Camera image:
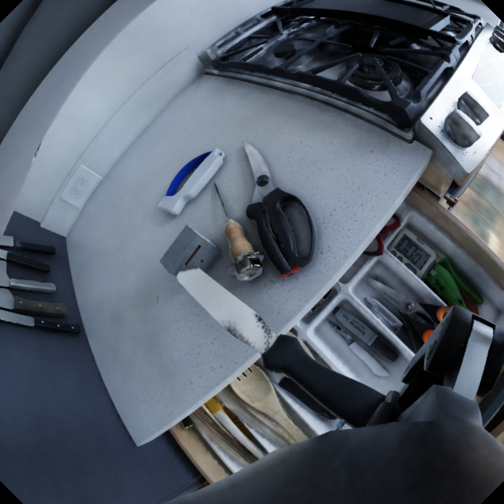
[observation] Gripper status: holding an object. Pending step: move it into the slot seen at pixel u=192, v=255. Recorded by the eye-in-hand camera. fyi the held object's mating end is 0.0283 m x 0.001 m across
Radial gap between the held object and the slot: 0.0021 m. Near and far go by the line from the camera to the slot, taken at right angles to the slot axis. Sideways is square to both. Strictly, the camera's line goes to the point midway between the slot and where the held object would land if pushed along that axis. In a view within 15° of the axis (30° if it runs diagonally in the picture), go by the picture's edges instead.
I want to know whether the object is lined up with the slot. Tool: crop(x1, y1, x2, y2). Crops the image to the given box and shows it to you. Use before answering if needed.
crop(140, 220, 250, 330)
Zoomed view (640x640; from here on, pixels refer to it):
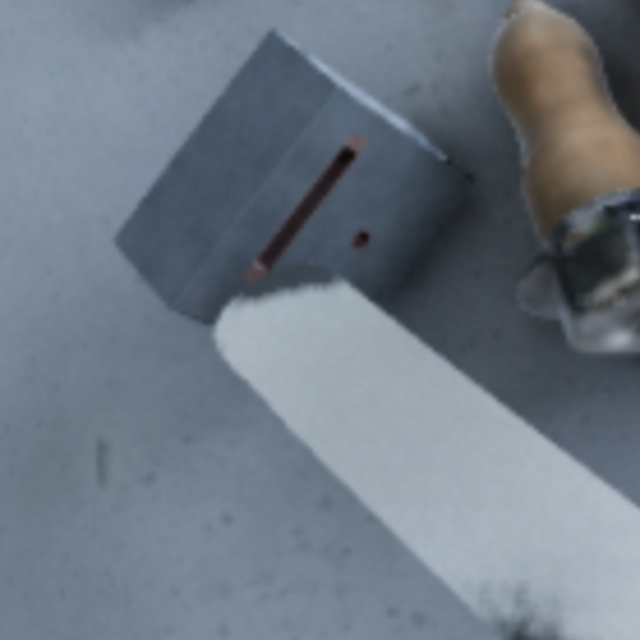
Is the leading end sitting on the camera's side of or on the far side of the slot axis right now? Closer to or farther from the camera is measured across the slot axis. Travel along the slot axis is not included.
camera's side
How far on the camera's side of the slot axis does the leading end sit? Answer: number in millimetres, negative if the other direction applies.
3.9
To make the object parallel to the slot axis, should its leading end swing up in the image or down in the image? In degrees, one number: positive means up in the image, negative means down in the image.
4
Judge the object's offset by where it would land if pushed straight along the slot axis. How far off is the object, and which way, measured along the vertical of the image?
19.9 mm toward the bottom
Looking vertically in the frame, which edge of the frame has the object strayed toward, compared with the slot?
The bottom edge
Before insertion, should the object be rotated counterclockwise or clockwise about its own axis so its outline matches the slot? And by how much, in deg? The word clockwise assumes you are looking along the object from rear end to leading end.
counterclockwise, 26 degrees
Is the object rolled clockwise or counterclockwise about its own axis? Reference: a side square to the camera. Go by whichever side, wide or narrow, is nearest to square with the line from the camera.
clockwise
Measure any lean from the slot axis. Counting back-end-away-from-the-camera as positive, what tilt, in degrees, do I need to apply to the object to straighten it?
13 degrees
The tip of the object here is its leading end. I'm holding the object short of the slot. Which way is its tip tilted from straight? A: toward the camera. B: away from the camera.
B
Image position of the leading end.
(249, 288)
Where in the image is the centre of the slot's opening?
(305, 209)
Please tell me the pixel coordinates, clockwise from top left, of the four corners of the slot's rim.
(345, 145), (358, 153), (267, 272), (252, 266)
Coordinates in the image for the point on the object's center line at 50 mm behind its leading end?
(377, 403)
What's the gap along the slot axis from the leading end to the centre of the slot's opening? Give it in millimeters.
7.6 mm
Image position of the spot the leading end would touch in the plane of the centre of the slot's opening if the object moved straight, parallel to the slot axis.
(230, 267)
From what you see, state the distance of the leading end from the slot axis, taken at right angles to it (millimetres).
20.3 mm
